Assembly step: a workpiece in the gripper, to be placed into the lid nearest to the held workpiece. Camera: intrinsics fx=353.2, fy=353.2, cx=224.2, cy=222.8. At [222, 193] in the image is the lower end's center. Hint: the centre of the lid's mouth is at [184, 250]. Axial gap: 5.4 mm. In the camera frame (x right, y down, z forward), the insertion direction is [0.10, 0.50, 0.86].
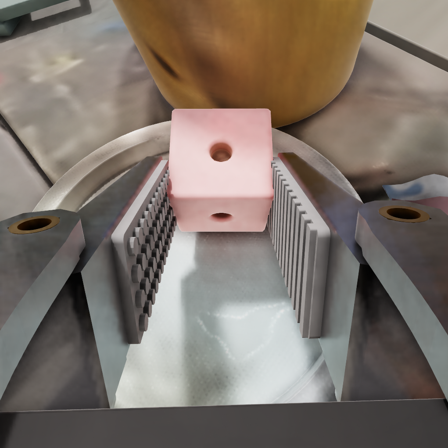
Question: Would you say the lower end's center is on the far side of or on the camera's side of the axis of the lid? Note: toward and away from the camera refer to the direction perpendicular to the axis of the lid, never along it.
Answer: Far side
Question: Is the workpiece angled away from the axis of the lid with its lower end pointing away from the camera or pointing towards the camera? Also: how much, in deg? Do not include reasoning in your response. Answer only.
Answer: Away, 11 degrees
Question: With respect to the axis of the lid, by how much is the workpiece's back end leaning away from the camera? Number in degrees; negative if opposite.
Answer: -11
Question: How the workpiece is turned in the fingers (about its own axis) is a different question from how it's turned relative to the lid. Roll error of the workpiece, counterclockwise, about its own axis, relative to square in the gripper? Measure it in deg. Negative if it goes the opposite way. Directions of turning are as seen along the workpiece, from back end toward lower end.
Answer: -2
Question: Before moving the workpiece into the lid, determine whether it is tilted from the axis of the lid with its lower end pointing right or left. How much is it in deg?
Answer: Left, 2 degrees
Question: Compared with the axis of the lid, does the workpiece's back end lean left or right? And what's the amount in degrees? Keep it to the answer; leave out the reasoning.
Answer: Right, 2 degrees
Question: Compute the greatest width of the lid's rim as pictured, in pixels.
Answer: 334 px
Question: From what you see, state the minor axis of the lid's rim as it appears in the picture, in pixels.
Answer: 297 px
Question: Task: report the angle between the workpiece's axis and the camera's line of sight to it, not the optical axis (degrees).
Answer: 25 degrees
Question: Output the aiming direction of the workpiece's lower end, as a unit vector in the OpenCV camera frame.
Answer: [0.01, 0.34, 0.94]
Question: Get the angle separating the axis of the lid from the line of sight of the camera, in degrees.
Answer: 28 degrees
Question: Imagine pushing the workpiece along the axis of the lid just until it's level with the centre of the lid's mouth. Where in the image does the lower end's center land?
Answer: [223, 201]
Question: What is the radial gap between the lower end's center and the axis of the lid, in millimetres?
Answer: 24 mm
